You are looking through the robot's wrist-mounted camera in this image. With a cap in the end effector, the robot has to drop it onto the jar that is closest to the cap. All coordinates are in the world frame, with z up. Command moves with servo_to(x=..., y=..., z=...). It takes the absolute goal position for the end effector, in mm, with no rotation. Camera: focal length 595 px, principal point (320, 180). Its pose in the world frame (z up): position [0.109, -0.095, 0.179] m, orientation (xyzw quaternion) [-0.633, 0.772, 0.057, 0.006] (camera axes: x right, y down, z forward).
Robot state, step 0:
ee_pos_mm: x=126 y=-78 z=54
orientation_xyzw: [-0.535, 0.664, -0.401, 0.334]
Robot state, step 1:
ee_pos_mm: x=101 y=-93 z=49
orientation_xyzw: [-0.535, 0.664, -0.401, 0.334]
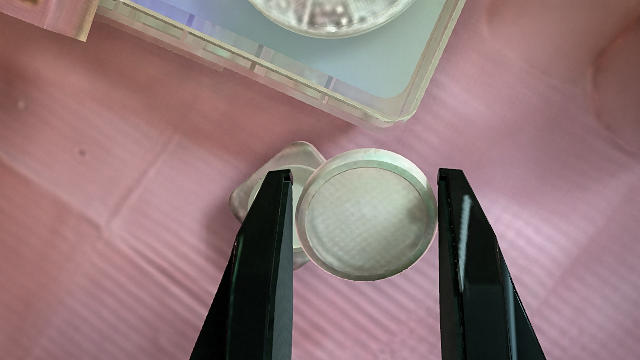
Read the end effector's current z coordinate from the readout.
49 mm
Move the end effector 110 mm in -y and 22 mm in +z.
servo_to(x=101, y=-203, z=71)
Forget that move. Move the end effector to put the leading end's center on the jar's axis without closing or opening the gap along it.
servo_to(x=101, y=-72, z=49)
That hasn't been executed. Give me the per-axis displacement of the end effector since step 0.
x=-25 y=-15 z=-5
